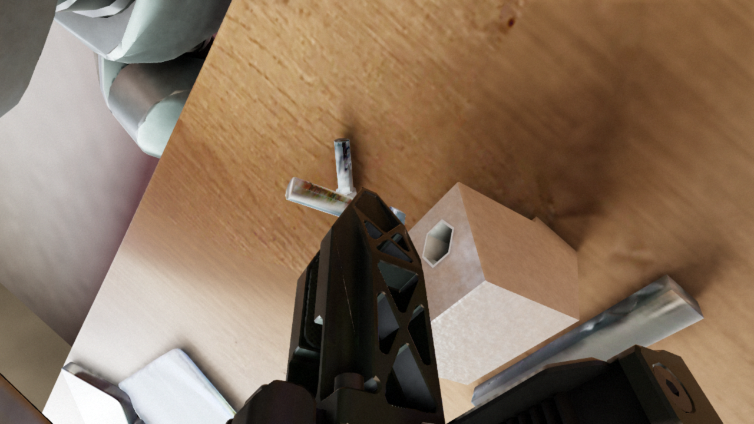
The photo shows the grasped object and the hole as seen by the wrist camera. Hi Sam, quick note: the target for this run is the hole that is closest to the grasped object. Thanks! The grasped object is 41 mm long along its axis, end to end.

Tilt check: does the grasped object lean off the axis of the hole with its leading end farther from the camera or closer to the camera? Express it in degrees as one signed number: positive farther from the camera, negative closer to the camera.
5
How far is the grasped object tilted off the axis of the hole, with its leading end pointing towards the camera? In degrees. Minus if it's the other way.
-5
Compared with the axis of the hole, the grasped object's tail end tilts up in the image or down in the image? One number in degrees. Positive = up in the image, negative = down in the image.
-4
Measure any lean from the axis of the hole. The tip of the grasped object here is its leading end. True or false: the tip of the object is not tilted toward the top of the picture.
False
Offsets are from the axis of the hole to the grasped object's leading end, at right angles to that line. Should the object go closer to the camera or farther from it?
Farther
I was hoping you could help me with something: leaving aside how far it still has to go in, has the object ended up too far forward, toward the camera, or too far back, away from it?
forward
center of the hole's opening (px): [437, 242]
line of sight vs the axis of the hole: 57 degrees
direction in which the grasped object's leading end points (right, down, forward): [0.83, 0.29, 0.48]
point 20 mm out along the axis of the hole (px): [394, 223]
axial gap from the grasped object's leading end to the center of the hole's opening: 20 mm
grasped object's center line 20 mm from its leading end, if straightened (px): [348, 203]
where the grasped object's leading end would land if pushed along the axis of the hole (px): [440, 243]
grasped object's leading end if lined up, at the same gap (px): [394, 224]
